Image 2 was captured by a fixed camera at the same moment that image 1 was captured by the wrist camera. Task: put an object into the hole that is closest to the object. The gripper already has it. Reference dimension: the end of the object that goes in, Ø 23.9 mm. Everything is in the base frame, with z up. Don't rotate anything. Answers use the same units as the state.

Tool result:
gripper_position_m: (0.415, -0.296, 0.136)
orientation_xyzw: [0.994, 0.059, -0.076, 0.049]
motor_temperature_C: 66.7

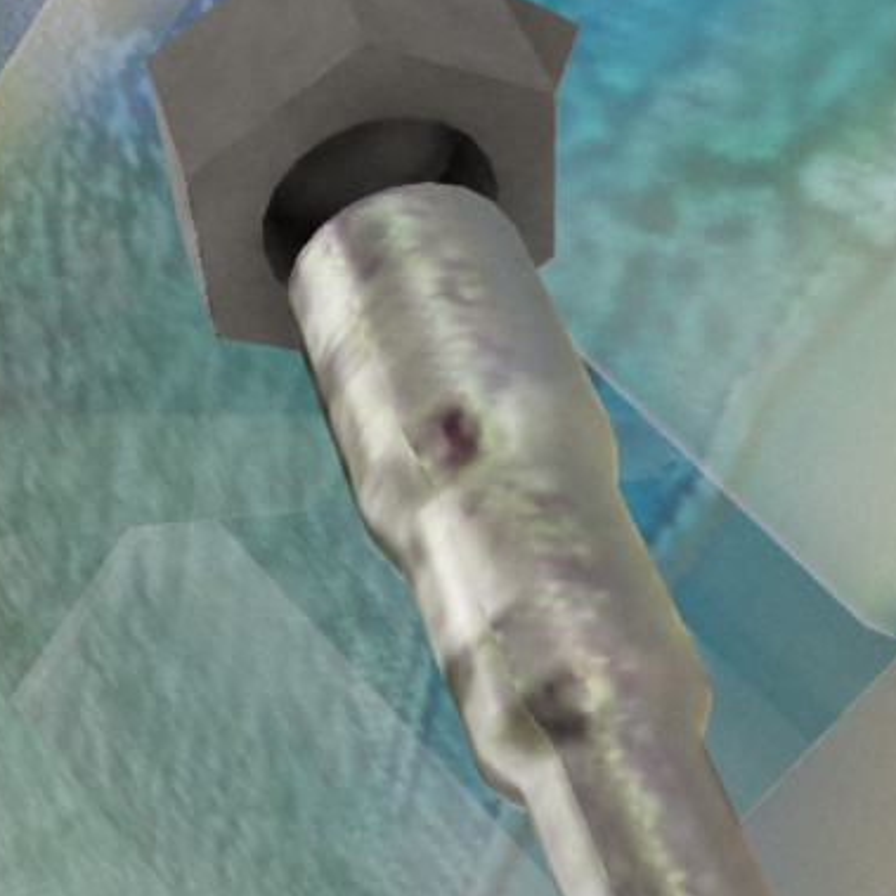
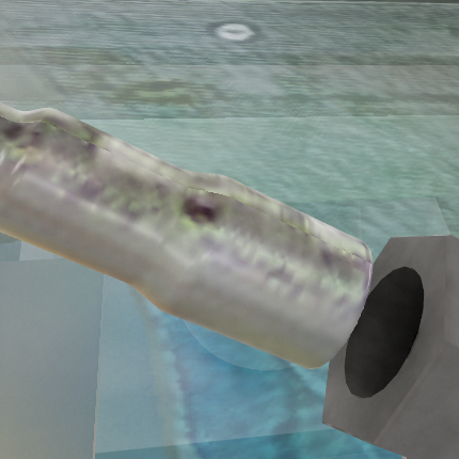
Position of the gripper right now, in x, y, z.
(0.415, -0.296, 0.136)
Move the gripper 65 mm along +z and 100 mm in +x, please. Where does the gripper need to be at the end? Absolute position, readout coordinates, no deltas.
(0.515, -0.296, 0.201)
